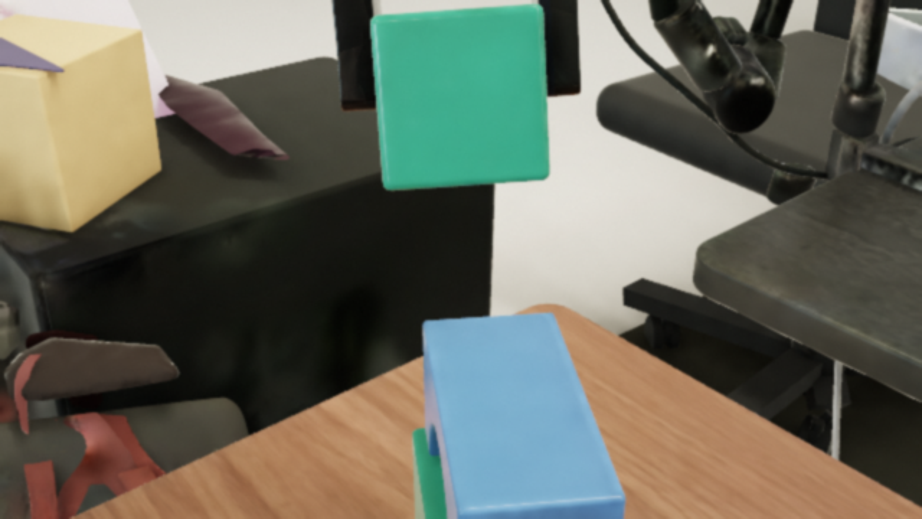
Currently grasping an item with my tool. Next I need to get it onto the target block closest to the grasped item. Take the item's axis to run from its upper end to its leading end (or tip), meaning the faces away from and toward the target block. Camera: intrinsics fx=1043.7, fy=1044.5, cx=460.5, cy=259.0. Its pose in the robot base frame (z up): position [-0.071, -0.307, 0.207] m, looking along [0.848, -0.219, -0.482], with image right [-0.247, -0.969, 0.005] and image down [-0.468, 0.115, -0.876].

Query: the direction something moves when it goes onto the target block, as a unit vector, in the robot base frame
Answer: [0.00, 0.00, -1.00]
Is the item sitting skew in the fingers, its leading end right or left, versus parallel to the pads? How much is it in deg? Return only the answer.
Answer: 0°
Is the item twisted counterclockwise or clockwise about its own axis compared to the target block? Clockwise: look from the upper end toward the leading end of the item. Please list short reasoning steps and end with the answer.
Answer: Across its leading end, its midline runs from (396,167) to (541,157)
Matched to the target block, that would run from (395,168) to (539,156)
So it's rolled about 8° clockwise
So: Clockwise
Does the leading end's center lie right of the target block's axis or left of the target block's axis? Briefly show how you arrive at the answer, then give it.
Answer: Leading end at (468,162), target block at (512,397)
Gap along the axis ≈ 35.7 mm
Pushed straight on, it lands at (466,315)
Its miss has a component of 47.0 px left
Scale that way ≈ 4.93 px/mm
Offset = 47.0 / 4.93 = 9.5 mm
So: Left
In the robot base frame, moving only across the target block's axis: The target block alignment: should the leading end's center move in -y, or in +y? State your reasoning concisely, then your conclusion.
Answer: Move right ≈ 9.5 mm, along [-0.28, -0.96, 0.00]
Move away from the camera ≈ -29.3 mm, along [0.96, -0.28, 0.00]
y: 9.5 × -0.96 + -29.3 × -0.28 = -0.9 mm
So: -y
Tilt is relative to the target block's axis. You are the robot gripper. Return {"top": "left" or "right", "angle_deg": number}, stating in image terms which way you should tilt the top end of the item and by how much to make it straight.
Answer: {"top": "right", "angle_deg": 5}
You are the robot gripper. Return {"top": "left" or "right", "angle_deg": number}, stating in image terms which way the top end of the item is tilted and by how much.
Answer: {"top": "left", "angle_deg": 5}
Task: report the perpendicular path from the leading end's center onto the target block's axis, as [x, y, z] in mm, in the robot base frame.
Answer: [-30.8, -0.9, 0.0]
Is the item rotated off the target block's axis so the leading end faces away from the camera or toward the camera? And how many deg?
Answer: Toward, 15°
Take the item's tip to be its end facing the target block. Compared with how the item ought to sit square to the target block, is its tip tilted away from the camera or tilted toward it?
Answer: Toward it
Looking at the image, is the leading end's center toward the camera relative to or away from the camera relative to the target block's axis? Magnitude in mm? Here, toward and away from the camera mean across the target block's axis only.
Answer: Away, 29.3 mm
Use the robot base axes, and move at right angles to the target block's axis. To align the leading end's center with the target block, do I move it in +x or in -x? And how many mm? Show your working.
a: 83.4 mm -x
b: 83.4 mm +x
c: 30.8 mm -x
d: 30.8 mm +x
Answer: Move right ≈ 9.5 mm, along [-0.28, -0.96, 0.00]
Move away from the camera ≈ -29.3 mm, along [0.96, -0.28, 0.00]
x: 9.5 × -0.28 + -29.3 × 0.96 = -30.8 mm
So: c
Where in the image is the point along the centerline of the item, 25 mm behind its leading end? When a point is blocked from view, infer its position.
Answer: (459,33)
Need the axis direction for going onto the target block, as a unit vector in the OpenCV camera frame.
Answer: [-0.01, 0.88, 0.48]
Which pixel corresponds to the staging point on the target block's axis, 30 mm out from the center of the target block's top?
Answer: (517,259)
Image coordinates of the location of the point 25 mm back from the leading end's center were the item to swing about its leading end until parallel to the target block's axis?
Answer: (469,39)
